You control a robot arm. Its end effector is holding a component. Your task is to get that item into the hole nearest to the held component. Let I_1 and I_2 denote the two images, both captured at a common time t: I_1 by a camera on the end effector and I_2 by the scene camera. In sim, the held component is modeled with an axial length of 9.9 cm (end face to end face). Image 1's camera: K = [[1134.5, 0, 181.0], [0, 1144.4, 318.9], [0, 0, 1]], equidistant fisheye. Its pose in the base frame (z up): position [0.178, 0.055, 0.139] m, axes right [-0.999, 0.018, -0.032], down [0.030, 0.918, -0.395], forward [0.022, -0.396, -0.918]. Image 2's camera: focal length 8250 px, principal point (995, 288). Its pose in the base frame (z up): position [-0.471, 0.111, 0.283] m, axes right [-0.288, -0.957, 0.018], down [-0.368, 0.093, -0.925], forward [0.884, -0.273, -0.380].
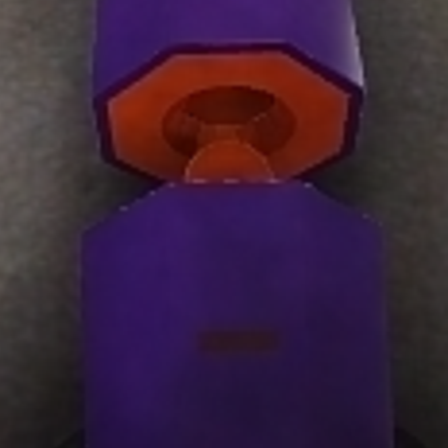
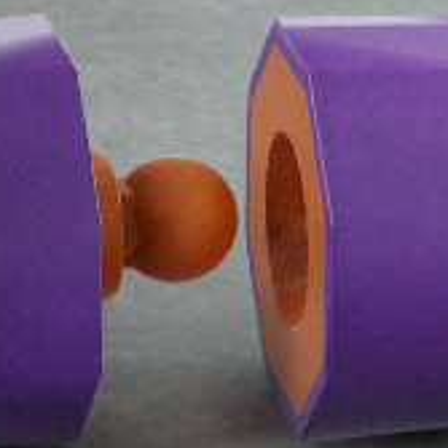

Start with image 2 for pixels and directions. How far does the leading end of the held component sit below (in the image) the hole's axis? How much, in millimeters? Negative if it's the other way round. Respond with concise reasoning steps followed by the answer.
Leading end at (237, 214), hole at (287, 229)
Gap along the axis ≈ 4.4 mm
Pushed straight in, it lands at (287, 210)
Its miss has a component of 18.9 px toward the top of the picture
Scale that way ≈ 11.58 px/mm
Offset = 18.9 / 11.58 = 1.6 mm
=> -1.6
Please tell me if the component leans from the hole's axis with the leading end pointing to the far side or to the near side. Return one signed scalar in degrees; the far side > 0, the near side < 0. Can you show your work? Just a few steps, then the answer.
Leading end at (237, 214)
10 mm back along its center line: (122, 223)
If it were straight, that would be at (122, 222)
The difference has a component of 0.1 px to the far side
At about 2.11 px/mm, that's 0.1 / 2.11 = 0.0 mm
Its rear end leans asin(0.0 / 10) = 0° that way
=> 0
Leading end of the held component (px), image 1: (226, 147)
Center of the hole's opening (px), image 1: (228, 125)
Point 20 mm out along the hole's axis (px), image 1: (234, 266)
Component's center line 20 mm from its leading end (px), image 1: (232, 293)
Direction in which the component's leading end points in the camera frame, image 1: [-0.02, -0.91, 0.41]
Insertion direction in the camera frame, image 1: [-0.02, -0.91, 0.41]
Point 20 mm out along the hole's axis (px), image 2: (57, 246)
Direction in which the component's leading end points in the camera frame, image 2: [0.96, -0.08, 0.28]
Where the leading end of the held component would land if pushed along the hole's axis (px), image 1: (225, 118)
